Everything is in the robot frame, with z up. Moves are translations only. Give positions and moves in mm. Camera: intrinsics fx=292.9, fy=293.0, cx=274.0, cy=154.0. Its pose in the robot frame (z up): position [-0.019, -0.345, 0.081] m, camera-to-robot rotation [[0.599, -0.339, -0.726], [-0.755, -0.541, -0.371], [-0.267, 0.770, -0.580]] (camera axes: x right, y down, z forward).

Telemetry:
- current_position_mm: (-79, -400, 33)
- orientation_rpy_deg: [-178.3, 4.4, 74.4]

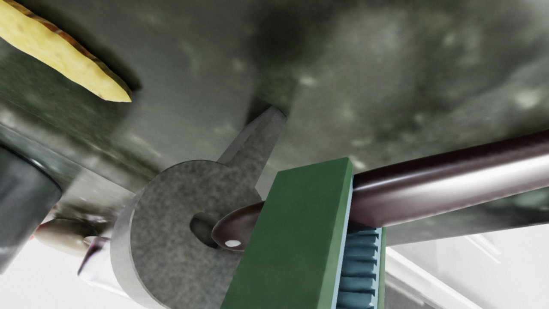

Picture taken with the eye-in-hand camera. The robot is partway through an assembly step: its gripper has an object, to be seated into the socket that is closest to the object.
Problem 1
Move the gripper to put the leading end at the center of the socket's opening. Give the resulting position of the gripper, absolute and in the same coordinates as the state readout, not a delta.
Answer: (-84, -398, 30)
